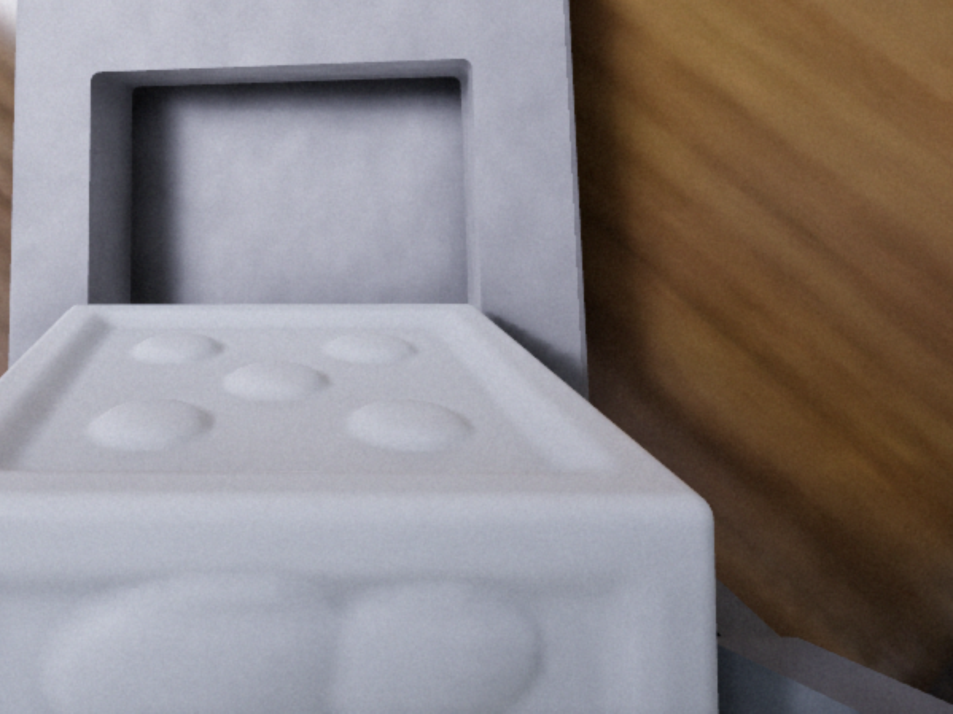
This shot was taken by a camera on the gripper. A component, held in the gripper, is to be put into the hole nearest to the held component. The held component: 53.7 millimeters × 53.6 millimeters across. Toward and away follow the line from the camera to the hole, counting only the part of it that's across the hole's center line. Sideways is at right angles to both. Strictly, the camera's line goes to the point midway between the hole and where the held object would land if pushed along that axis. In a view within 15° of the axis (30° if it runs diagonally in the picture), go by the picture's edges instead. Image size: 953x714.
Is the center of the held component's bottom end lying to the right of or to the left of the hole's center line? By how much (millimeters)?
right, 17.0 mm
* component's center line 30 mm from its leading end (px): (280, 671)
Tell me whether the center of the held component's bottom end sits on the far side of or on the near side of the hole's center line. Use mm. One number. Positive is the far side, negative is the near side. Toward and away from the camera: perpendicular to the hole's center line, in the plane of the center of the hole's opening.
26.1
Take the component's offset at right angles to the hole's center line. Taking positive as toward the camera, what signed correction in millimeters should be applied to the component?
+26.1 mm
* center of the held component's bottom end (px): (273, 508)
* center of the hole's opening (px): (274, 261)
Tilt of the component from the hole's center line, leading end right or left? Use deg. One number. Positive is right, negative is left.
-11
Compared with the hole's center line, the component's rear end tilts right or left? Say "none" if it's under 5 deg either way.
right
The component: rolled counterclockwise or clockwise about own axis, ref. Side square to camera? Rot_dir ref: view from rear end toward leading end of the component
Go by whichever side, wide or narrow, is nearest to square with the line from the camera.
clockwise
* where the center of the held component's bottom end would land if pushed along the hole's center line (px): (281, 486)
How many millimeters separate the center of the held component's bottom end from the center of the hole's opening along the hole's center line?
Unclear when looking along the axis: probably 1 to 13 mm. A side view would settle it.
